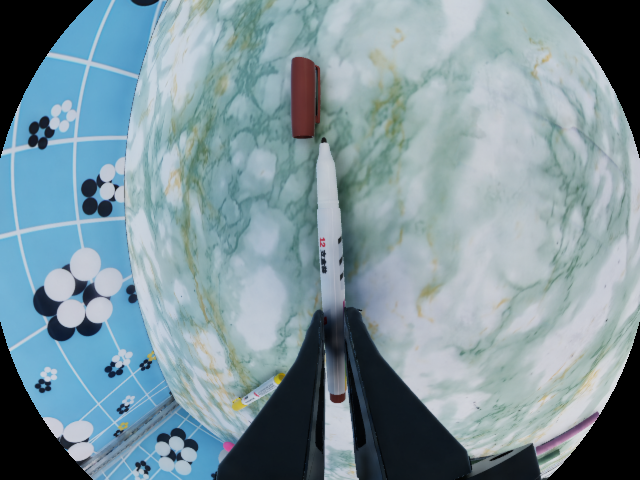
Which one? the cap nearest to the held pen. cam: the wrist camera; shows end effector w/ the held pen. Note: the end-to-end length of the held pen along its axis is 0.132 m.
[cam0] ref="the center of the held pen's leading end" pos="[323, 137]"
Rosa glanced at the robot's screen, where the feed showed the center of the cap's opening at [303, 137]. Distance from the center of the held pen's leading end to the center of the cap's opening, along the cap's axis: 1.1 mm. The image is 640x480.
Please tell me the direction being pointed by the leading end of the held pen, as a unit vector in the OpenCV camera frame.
[-0.06, -1.00, -0.06]
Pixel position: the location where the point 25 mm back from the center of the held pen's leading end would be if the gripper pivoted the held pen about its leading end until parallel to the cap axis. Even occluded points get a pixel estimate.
[324, 191]
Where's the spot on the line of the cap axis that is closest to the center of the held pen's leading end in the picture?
[303, 139]
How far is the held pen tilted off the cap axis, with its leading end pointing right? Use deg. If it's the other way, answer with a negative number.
-3
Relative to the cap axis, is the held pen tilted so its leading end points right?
No
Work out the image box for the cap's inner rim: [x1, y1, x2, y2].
[293, 135, 313, 138]
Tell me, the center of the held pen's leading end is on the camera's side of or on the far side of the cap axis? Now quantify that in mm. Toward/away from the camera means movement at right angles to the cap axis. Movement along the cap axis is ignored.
Hard to tell from this view: probably between 9.0 mm to the camera's side and 4.0 mm to the far side. I'd look again from closer, or from another side.
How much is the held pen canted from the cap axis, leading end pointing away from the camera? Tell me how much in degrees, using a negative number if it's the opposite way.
14
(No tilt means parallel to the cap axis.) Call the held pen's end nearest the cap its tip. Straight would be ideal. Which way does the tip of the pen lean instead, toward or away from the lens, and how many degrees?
Away from the lens, 14°
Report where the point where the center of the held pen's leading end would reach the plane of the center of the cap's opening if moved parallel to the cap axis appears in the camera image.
[323, 134]
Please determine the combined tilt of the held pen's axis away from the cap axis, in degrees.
14
